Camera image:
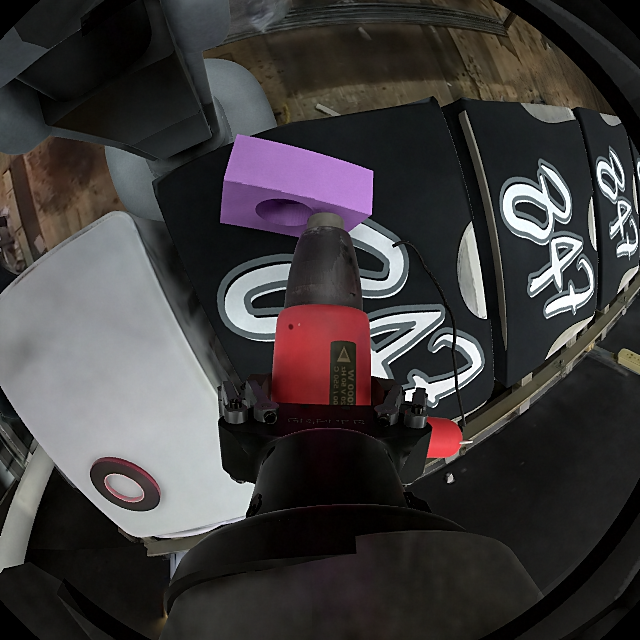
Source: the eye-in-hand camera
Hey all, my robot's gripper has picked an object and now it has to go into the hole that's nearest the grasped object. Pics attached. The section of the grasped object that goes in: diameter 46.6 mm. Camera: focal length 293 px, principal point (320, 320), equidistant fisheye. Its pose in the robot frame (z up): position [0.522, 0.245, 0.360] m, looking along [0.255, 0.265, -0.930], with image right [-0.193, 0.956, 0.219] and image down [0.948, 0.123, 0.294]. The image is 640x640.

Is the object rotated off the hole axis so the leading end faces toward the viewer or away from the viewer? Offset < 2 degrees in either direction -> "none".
away
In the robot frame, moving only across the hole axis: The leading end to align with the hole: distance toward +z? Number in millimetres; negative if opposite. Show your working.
Move to the right ≈ -36.0 mm, along [-0.07, 0.98, 0.16]
Move away from the viewer ≈ 4.8 mm, along [0.37, 0.18, -0.91]
z: -36.0 × 0.16 + 4.8 × -0.91 = -10.1 mm
Final answer: -10.1
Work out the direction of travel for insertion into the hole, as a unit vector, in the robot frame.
[-0.93, 0.00, -0.37]
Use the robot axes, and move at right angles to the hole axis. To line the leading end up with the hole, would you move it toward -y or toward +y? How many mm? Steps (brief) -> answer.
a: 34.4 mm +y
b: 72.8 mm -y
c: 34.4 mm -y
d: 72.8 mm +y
Move to the right ≈ -36.0 mm, along [-0.07, 0.98, 0.16]
Move away from the viewer ≈ 4.8 mm, along [0.37, 0.18, -0.91]
y: -36.0 × 0.98 + 4.8 × 0.18 = -34.4 mm
Final answer: c
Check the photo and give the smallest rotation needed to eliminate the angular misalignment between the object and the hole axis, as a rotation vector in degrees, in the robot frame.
[1, 5, -2]
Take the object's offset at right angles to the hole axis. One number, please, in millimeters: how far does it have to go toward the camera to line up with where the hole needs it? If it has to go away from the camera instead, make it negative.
-4.8 mm
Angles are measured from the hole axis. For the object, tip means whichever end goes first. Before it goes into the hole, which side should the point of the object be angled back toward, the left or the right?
It should be angled back toward the right.
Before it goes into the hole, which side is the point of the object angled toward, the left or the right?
It's angled toward the left.
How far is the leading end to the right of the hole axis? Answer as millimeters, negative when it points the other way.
36.0
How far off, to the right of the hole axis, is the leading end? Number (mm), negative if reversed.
36.0
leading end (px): (325, 221)
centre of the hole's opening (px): (284, 213)
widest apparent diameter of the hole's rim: 60 px
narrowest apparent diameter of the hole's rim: 26 px
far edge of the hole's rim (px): (285, 225)
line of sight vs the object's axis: 60 degrees
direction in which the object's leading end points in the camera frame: [0.03, -0.98, 0.19]
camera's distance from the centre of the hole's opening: 26.2 cm
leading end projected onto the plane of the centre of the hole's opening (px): (326, 215)
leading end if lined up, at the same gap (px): (284, 218)
